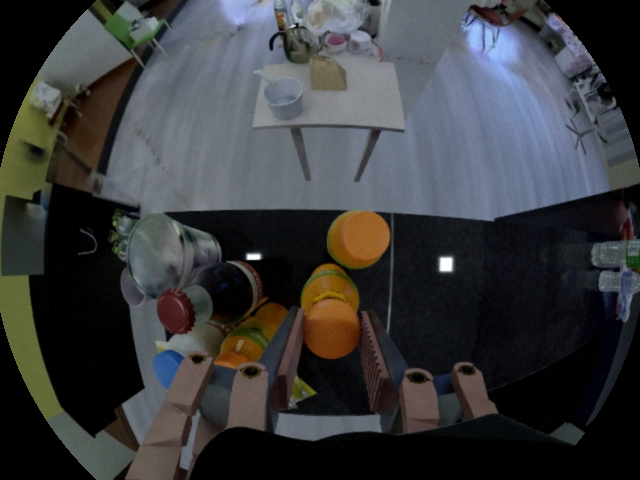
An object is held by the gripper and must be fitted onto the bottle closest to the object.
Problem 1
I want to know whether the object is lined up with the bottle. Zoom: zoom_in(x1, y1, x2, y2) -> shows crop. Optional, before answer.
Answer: zoom_in(280, 270, 380, 370)
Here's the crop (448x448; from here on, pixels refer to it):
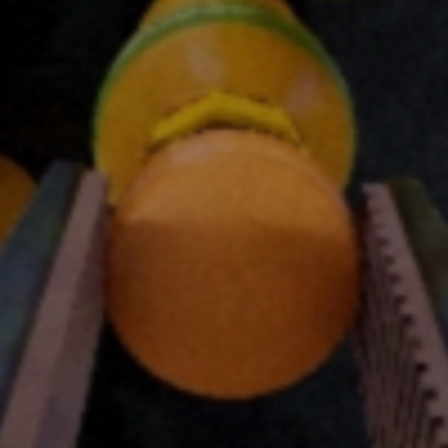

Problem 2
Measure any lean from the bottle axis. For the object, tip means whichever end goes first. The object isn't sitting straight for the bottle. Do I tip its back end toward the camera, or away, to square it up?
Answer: Away

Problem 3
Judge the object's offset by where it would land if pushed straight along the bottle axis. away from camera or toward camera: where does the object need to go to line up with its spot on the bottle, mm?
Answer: toward camera, 4.1 mm

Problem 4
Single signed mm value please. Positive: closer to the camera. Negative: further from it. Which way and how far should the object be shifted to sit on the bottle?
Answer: 4.1
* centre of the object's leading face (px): (230, 249)
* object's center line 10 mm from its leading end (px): (231, 267)
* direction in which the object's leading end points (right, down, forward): [0.03, 0.16, 0.99]
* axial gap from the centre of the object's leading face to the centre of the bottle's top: 9.0 mm
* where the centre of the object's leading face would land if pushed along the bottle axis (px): (229, 229)
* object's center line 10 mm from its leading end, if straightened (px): (231, 275)
